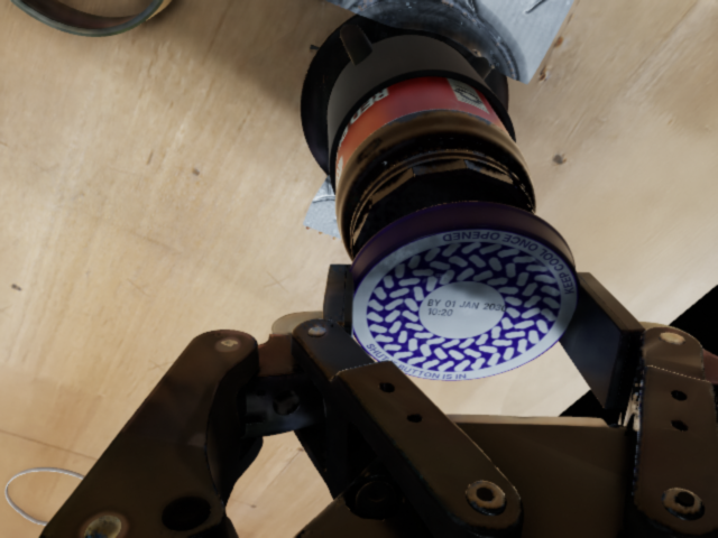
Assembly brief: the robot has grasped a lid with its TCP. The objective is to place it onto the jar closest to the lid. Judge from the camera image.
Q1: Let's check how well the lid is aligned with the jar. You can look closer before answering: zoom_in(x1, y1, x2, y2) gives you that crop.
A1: zoom_in(250, 70, 630, 450)
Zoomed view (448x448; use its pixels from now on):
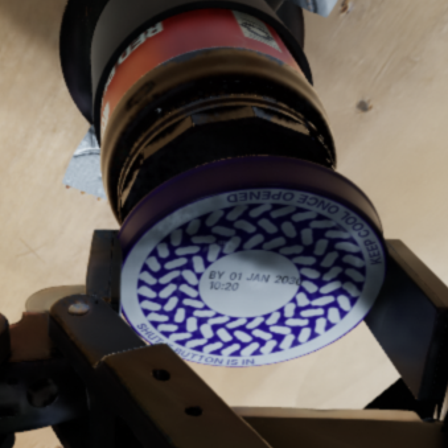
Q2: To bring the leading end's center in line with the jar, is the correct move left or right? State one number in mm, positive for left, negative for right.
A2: 0
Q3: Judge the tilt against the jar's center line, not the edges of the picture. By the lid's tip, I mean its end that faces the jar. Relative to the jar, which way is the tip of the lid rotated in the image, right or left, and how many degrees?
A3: Right, 5 degrees
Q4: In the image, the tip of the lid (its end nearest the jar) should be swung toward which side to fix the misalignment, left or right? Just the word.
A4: left
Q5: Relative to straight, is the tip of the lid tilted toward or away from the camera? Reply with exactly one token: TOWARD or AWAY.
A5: TOWARD
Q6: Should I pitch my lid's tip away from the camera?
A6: Yes.
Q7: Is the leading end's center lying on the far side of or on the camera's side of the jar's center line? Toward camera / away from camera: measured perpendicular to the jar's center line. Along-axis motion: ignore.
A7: far side
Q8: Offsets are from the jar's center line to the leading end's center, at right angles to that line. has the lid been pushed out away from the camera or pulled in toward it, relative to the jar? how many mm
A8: pushed out away from the camera, 1 mm
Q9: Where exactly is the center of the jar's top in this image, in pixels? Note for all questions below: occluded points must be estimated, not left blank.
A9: (231, 217)
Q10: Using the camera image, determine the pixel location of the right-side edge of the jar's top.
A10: (341, 186)
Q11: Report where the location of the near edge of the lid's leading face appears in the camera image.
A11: (214, 159)
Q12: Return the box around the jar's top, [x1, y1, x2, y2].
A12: [123, 117, 339, 300]
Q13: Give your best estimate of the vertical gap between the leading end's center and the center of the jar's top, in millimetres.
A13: 18 mm
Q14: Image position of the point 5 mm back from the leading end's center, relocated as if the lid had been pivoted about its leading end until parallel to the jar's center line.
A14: (248, 272)
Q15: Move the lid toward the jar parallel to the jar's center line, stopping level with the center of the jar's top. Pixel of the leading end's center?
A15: (233, 219)
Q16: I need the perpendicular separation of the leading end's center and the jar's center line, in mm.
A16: 1 mm
